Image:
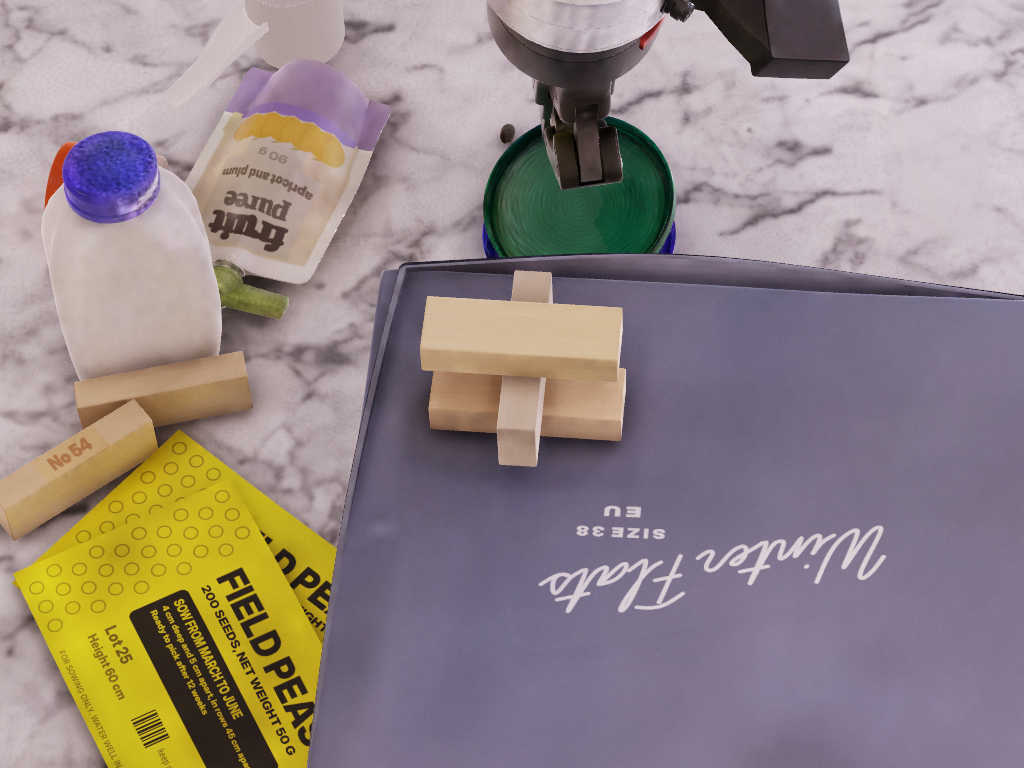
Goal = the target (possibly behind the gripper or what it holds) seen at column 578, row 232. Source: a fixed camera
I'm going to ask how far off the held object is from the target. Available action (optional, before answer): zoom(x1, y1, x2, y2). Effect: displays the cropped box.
zoom(340, 20, 720, 400)
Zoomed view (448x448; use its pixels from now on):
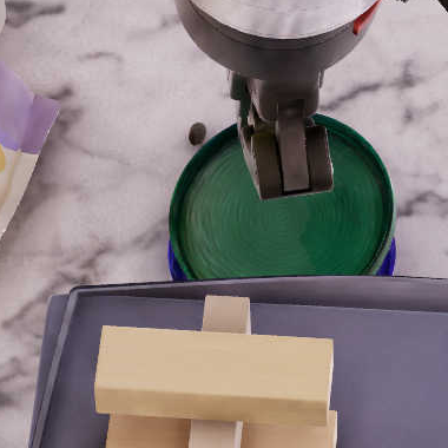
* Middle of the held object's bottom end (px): [284, 219]
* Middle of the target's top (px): [281, 250]
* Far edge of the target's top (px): [279, 160]
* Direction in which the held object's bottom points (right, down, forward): [0.25, 0.33, 0.91]
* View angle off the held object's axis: 27 degrees
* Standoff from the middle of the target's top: 19.1 mm
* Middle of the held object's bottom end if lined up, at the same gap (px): [280, 220]
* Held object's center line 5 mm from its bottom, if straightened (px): [284, 211]
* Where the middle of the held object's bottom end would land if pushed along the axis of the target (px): [285, 250]
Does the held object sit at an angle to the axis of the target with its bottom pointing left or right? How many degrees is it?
13 degrees right
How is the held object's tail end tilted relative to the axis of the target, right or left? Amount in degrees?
13 degrees left
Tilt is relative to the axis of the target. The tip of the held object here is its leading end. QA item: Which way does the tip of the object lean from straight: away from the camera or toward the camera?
The tip leans 14° away from the camera.
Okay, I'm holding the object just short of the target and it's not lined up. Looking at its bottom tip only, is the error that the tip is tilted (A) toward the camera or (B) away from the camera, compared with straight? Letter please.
B
